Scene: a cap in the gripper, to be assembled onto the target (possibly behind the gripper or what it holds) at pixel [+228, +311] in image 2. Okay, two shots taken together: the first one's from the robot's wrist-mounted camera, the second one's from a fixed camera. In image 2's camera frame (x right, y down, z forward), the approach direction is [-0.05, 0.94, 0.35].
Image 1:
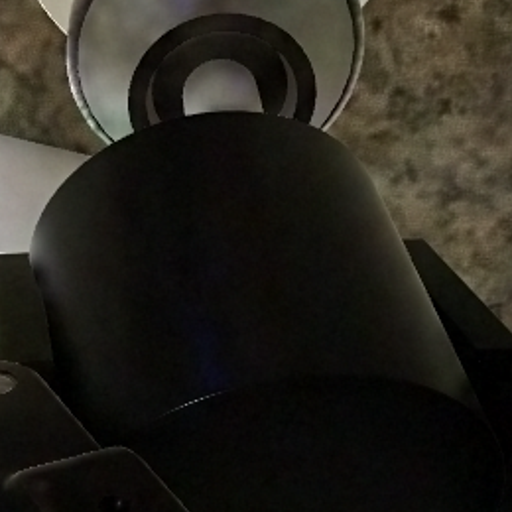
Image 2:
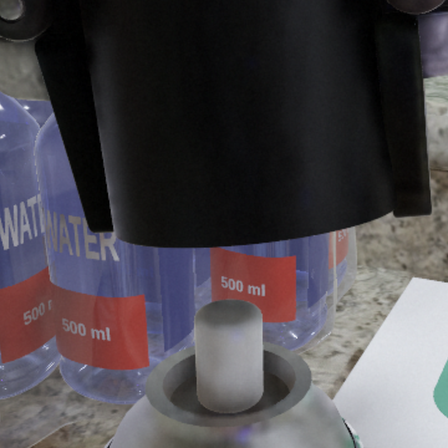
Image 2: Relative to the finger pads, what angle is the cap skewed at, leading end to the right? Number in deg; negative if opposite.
1.1

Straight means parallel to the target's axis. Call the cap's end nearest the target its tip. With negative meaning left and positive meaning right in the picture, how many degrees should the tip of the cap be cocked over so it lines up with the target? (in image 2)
-5.5°

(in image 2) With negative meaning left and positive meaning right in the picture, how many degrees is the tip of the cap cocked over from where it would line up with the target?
5.5°

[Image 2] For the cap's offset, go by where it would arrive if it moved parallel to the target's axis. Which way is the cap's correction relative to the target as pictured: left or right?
Left

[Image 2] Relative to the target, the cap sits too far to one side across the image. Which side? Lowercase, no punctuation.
right

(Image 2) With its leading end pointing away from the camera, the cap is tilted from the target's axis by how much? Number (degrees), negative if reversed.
-10.5

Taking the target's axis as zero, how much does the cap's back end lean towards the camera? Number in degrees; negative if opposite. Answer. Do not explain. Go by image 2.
-10.5

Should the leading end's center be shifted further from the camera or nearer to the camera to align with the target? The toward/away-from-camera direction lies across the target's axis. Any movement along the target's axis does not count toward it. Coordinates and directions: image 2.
nearer

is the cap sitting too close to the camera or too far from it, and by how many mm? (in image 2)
too far from the camera, 10.0 mm
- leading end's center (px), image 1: (203, 254)
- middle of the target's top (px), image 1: (228, 141)
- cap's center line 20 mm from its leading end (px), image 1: (232, 356)
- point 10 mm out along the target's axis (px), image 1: (234, 173)
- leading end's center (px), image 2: (260, 215)
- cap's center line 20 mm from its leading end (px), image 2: (248, 106)
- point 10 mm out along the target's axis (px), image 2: (226, 259)
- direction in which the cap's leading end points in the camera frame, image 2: [0.08, 0.98, 0.20]
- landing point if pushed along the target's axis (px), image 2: (261, 286)
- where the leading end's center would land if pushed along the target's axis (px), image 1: (197, 203)

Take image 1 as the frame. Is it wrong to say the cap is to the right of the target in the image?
Yes

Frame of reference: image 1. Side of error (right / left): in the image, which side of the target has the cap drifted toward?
Left
